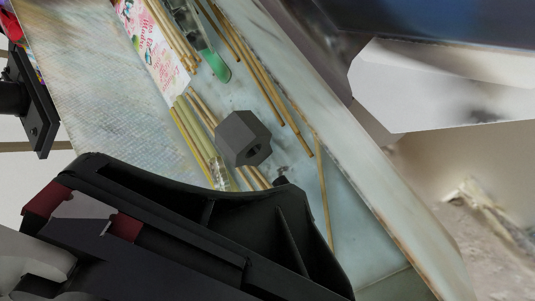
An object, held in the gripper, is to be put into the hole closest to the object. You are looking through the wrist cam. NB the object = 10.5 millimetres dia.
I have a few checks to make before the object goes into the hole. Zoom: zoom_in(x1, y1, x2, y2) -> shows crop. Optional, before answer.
zoom_in(220, 100, 320, 200)
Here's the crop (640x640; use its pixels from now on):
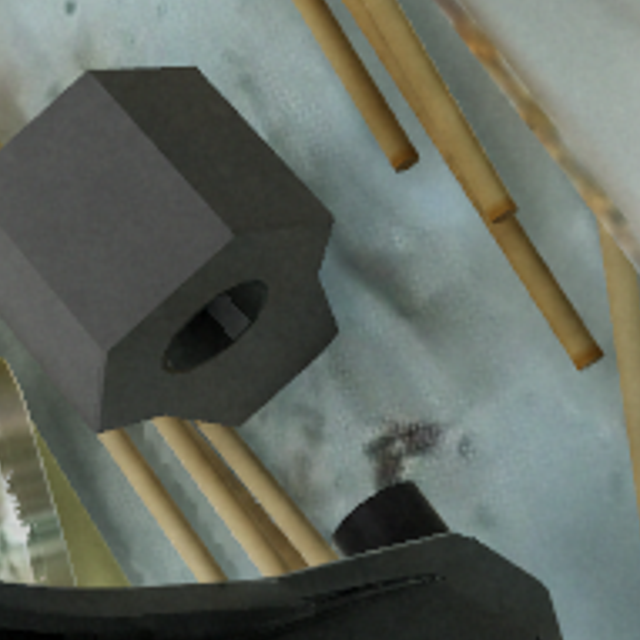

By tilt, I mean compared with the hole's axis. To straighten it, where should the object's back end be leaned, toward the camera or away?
It should be leaned away from the camera.
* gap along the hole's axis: 24.7 mm

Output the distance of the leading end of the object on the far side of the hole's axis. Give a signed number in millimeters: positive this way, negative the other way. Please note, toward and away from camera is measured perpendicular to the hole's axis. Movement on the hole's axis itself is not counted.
4.6

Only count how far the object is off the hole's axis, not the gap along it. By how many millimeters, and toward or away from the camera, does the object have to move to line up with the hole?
4.6 mm toward the camera.
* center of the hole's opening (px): (215, 327)
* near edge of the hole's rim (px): (200, 310)
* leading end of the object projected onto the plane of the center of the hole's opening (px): (225, 340)

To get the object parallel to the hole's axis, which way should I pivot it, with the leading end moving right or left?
left

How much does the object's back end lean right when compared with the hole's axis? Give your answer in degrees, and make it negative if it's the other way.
-4
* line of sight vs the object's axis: 71 deg
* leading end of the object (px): (374, 514)
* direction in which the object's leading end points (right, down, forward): [-0.54, -0.72, 0.44]
